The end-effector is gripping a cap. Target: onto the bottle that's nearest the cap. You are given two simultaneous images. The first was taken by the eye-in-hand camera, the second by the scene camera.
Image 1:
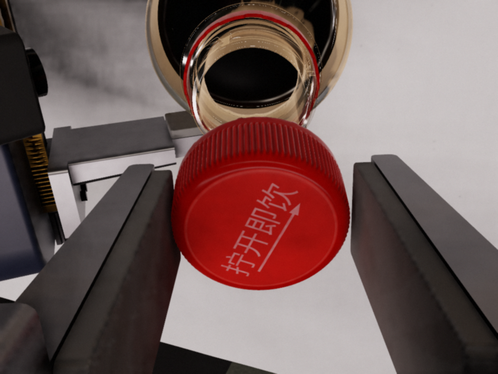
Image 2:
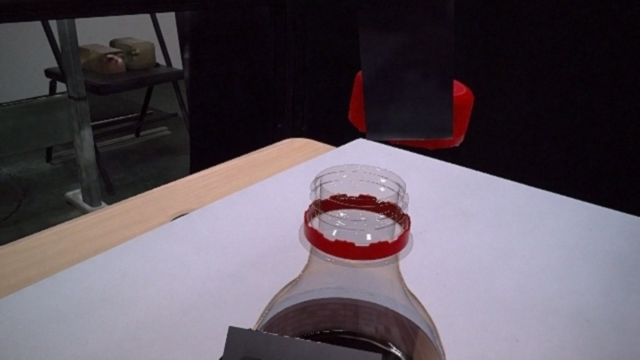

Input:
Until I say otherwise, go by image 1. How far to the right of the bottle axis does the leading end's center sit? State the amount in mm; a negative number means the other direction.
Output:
0

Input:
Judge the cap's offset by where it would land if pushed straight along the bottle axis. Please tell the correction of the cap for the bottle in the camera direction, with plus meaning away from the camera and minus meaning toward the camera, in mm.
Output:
-10 mm

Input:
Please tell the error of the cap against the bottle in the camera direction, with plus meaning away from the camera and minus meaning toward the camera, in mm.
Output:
+10 mm

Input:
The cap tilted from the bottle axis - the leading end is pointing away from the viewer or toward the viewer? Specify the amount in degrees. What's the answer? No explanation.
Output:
toward, 6°
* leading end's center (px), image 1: [258, 188]
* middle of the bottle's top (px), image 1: [252, 102]
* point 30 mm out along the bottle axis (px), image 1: [255, 172]
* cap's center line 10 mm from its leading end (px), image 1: [260, 223]
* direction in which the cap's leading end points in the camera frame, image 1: [-0.01, -0.58, 0.81]
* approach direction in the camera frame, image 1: [-0.01, -0.49, 0.87]
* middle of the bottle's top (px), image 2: [360, 181]
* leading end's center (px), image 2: [405, 127]
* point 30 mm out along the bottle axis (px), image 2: [369, 72]
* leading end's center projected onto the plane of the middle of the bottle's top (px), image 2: [398, 185]
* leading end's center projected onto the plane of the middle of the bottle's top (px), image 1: [256, 149]

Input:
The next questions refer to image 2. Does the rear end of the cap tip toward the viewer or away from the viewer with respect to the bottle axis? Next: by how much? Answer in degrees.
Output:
0°
